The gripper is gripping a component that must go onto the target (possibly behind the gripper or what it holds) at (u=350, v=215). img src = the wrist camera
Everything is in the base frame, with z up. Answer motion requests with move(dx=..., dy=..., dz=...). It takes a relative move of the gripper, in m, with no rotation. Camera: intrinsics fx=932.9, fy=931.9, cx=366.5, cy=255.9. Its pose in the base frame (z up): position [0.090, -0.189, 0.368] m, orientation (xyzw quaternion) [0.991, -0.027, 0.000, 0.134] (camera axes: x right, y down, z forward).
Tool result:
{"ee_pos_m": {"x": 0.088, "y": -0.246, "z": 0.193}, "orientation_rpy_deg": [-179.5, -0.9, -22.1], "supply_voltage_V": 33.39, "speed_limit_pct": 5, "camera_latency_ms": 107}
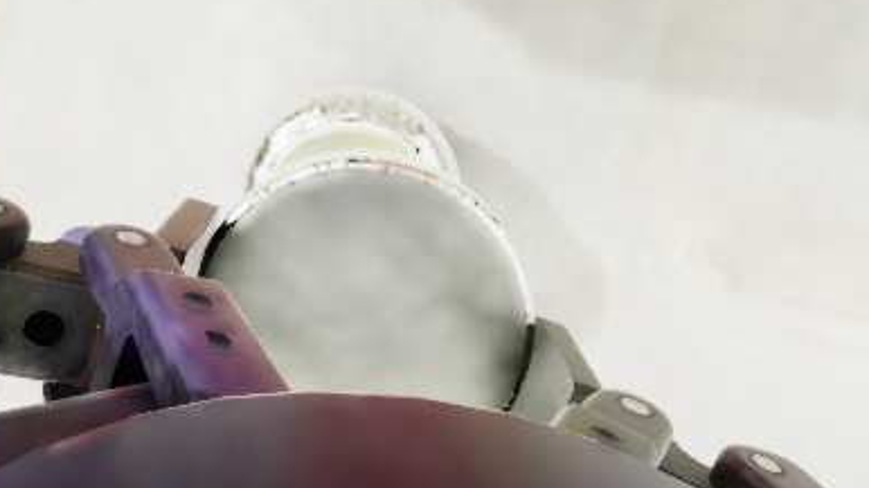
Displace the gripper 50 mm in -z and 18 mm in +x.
move(dx=0.018, dy=0.000, dz=-0.050)
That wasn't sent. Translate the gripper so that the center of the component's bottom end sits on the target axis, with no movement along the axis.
move(dx=-0.004, dy=-0.012, dz=0.000)
